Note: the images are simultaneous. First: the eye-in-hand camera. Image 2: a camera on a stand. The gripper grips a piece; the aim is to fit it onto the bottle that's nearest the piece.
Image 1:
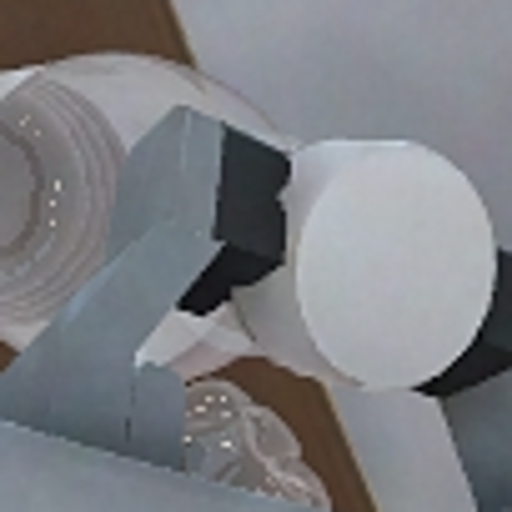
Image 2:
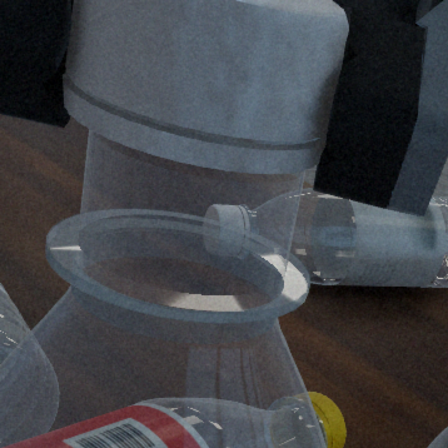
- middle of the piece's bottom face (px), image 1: x=324, y=258
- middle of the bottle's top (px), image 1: x=261, y=244
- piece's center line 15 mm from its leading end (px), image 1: x=387, y=266
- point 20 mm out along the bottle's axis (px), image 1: x=334, y=256
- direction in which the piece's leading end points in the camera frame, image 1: [-0.55, 0.03, 0.84]
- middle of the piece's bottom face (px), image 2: x=198, y=127
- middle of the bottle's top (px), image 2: x=185, y=252
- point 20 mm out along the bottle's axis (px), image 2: x=208, y=102
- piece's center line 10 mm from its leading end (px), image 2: x=211, y=46
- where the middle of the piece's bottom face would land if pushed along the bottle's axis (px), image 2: x=179, y=250
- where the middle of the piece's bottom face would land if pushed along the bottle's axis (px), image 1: x=265, y=248

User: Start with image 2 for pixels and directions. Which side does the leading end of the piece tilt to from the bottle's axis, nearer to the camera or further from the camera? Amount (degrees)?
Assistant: further, 1°

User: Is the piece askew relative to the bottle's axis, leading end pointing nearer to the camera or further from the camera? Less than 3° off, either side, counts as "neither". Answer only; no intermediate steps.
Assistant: neither

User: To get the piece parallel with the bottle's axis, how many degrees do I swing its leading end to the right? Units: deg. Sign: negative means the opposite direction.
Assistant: 0

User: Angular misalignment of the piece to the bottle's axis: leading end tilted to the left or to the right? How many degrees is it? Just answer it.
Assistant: 0°

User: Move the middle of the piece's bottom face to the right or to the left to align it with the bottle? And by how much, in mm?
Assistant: right, 1 mm

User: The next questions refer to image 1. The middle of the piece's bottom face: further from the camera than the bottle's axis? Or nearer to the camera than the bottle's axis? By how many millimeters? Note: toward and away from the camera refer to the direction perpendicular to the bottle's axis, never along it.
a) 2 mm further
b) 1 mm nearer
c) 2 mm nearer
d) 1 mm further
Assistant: d
